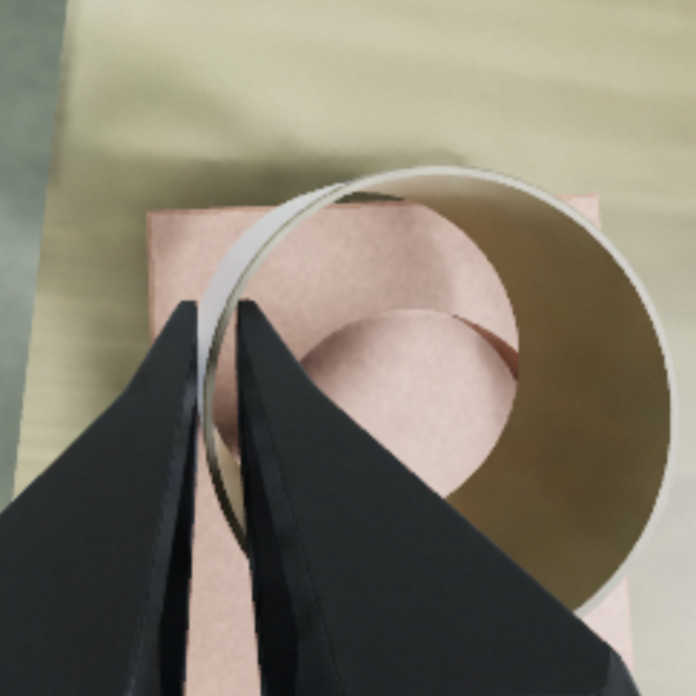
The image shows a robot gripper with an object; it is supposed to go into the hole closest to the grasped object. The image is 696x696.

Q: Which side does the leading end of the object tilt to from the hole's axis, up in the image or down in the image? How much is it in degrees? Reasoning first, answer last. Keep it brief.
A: Leading end at [361, 353]
30 mm back along its center line: [407, 382]
If it were straight, that would be at [406, 384]
The difference has a component of 2.2 px up in the image
At about 5.34 px/mm, that's 2.2 / 5.34 = 0.4 mm
Its back end leans asin(0.4 / 30) = 1° that way, so its leading end points down in the image
Answer: 1° down
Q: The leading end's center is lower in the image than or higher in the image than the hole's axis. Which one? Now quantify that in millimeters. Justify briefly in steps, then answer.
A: Leading end at [361, 353], hole at [414, 466]
Gap along the axis ≈ 15.7 mm
Pushed straight in, it lands at [344, 341]
Its miss has a component of 126.1 px up in the image
Scale that way ≈ 3.92 px/mm
Offset = 126.1 / 3.92 = 32.2 mm
Answer: 32.2 mm higher
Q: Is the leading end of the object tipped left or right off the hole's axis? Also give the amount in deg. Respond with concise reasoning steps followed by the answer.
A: Leading end at [361, 353]
30 mm back along its center line: [407, 382]
If it were straight, that would be at [406, 384]
The difference has a component of 0.7 px right
At about 5.16 px/mm, that's 0.7 / 5.16 = 0.1 mm
Its back end leans asin(0.1 / 30) = 0° that way
Answer: 0°
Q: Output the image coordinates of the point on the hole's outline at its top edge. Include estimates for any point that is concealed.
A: [411, 309]
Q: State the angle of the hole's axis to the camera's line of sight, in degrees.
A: 27
